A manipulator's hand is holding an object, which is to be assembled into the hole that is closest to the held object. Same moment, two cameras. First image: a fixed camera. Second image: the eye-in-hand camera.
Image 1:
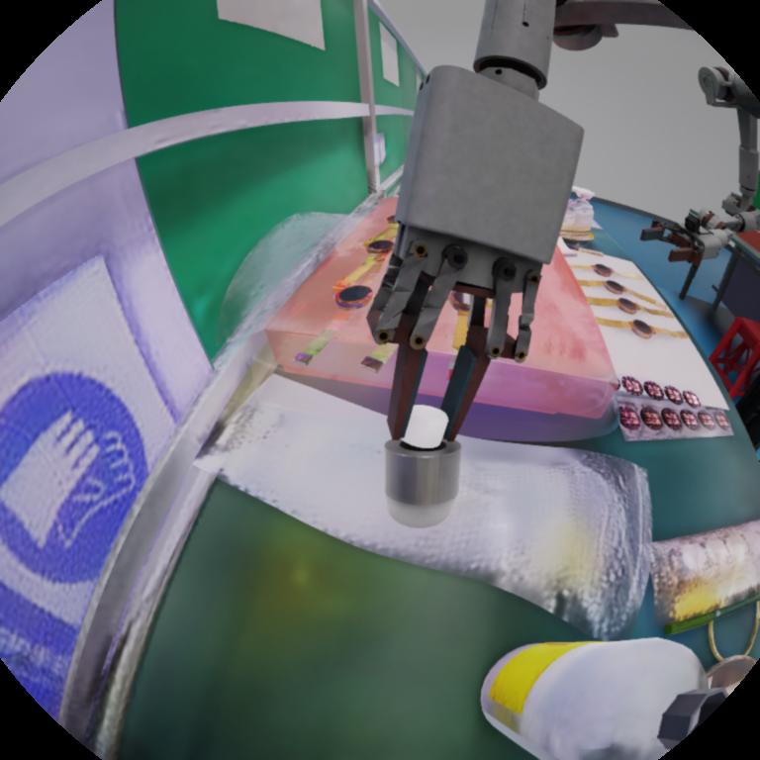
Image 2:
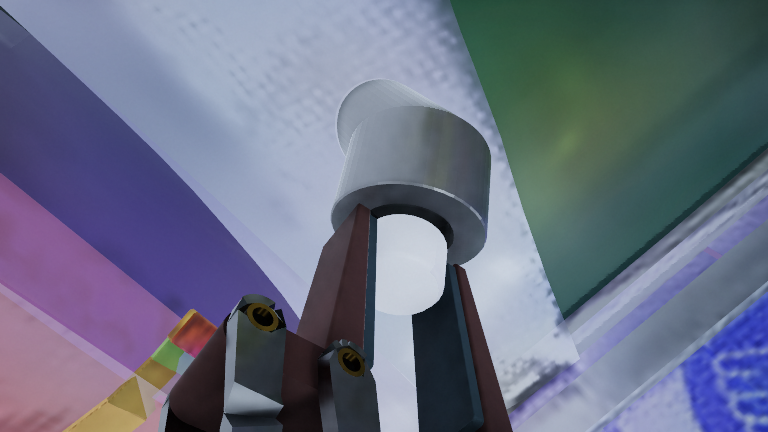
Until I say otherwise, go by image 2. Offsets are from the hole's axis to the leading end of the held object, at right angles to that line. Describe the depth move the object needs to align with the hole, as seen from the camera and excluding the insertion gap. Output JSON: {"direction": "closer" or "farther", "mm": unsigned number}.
{"direction": "closer", "mm": 3}
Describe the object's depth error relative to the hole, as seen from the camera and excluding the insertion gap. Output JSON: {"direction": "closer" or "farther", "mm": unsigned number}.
{"direction": "farther", "mm": 3}
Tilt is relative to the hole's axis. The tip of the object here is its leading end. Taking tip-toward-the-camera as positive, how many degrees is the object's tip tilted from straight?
-15 degrees
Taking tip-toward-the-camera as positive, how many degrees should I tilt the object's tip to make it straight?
15 degrees
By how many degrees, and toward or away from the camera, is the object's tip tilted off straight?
15 degrees, away from the camera.
